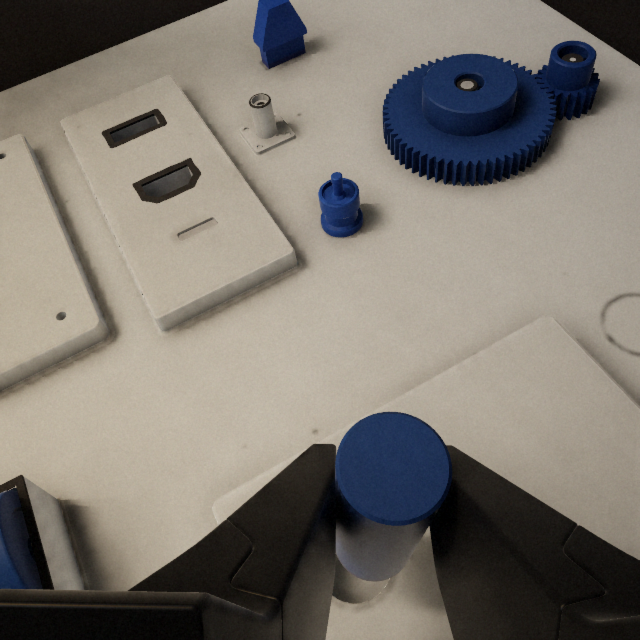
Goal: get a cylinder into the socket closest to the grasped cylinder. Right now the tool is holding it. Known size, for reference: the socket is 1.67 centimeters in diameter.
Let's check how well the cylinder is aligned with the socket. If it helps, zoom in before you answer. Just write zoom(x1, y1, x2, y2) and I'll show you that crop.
zoom(220, 390, 470, 640)
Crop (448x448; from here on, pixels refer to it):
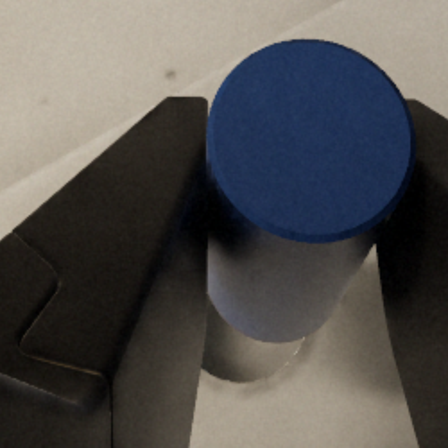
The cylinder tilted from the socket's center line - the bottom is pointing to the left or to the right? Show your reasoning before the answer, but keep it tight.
Bottom at (273, 268)
30 mm back along its center line: (293, 199)
If it were straight, that would be at (259, 183)
The difference has a component of 32.9 px to the right
At about 10.96 px/mm, that's 32.9 / 10.96 = 3.0 mm
Its upper end leans asin(3.0 / 30) = 6° that way, so its bottom points to the left
So: Left
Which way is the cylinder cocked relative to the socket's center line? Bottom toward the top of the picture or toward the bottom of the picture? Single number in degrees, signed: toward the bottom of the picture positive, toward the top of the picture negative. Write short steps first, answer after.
Bottom at (273, 268)
30 mm back along its center line: (293, 199)
If it were straight, that would be at (259, 183)
The difference has a component of 16.0 px toward the bottom of the picture
At about 10.83 px/mm, that's 16.0 / 10.83 = 1.5 mm
Its upper end leans asin(1.5 / 30) = 3° that way, so its bottom points toward the top of the picture
So: -3
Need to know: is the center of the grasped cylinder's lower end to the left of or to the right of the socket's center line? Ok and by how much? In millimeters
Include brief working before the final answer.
Bottom at (273, 268), socket at (241, 311)
Gap along the axis ≈ 19.7 mm
Pushed straight in, it lands at (280, 308)
Its miss has a component of 39.3 px to the right
Scale that way ≈ 7.79 px/mm
Offset = 39.3 / 7.79 = 5.0 mm
So: 5.0 mm right
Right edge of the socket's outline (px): (307, 309)
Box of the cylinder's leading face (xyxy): [203, 197, 344, 343]
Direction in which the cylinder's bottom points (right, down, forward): [0.01, 0.51, 0.86]
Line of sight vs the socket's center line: 13°
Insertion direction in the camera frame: [0.11, 0.55, 0.83]
